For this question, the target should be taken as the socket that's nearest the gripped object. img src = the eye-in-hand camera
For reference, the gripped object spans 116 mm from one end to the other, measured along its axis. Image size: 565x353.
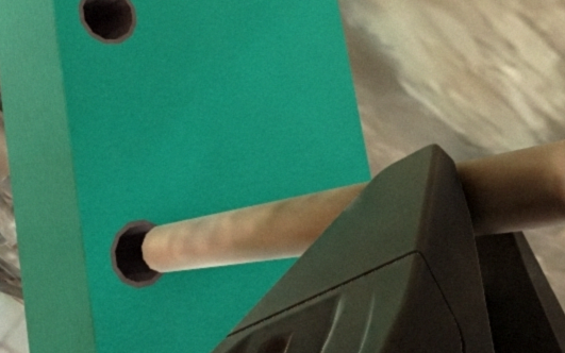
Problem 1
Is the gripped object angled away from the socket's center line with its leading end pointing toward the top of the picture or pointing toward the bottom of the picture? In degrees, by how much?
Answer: 0°
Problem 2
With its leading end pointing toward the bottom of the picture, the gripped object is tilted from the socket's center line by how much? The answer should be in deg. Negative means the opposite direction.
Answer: 0
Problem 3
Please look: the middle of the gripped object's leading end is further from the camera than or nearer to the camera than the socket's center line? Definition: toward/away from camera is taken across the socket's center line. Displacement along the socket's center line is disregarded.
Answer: nearer
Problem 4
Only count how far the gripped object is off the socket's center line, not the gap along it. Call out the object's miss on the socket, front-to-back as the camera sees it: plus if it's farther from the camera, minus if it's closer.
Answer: -8.0 mm
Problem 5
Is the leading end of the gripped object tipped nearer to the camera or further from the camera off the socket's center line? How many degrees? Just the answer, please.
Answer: further, 6°
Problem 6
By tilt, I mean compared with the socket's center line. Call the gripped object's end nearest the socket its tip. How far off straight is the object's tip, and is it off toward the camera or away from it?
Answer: 6°, away from the camera
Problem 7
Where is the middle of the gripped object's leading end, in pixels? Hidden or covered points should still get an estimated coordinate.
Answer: (161, 248)
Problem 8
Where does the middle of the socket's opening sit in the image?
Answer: (140, 253)
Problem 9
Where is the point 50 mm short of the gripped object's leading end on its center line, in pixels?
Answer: (285, 228)
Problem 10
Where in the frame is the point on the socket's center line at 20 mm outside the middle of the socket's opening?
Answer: (185, 245)
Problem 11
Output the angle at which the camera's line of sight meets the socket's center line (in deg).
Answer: 29°
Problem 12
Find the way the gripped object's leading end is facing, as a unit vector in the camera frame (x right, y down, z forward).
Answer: [-0.61, 0.26, 0.74]
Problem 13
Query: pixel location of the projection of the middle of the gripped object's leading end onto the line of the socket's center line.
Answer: (192, 244)
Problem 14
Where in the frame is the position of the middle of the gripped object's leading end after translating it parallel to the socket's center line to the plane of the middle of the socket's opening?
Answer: (110, 257)
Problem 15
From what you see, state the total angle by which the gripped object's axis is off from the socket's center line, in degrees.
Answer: 6°
